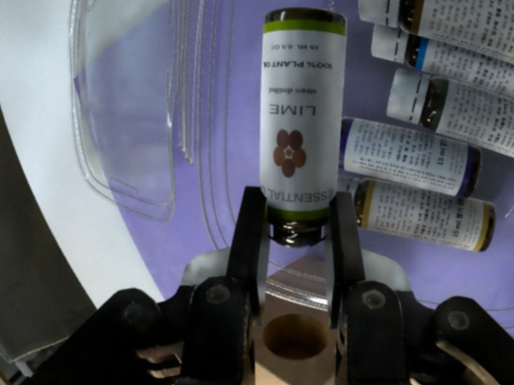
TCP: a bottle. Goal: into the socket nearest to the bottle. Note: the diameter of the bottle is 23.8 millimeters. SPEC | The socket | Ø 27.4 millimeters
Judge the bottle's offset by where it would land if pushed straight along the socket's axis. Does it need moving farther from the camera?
Yes.
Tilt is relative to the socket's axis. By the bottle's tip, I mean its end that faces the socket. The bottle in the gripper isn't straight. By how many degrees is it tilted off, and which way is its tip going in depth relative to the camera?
2.0°, tip toward the camera
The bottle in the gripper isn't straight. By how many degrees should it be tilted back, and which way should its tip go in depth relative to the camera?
2.0°, tip away from the camera
